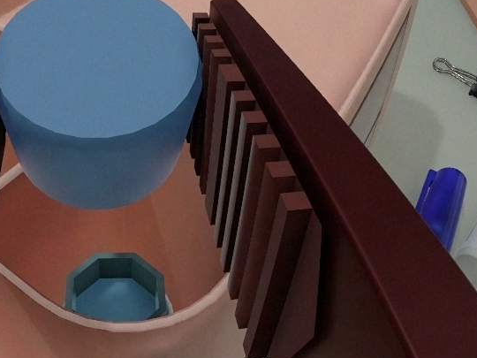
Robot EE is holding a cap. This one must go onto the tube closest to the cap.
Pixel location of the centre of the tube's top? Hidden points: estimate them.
x=115, y=293

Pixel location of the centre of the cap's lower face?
x=98, y=140

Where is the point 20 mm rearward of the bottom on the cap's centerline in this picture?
x=96, y=56

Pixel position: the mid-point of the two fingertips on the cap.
x=96, y=76

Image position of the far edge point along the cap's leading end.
x=96, y=77

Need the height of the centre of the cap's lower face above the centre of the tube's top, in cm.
3.4 cm

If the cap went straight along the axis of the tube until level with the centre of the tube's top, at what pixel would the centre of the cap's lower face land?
x=104, y=258

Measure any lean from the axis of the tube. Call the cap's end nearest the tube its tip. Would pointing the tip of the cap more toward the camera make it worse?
No

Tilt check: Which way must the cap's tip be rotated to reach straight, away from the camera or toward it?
The tip must be rotated 13° toward the camera.

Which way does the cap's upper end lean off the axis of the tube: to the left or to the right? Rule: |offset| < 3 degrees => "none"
none

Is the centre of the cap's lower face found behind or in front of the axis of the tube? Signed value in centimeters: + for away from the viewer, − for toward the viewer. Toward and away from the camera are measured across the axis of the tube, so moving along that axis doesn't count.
0.8

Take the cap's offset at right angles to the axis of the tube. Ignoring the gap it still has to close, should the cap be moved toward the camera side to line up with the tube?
Yes
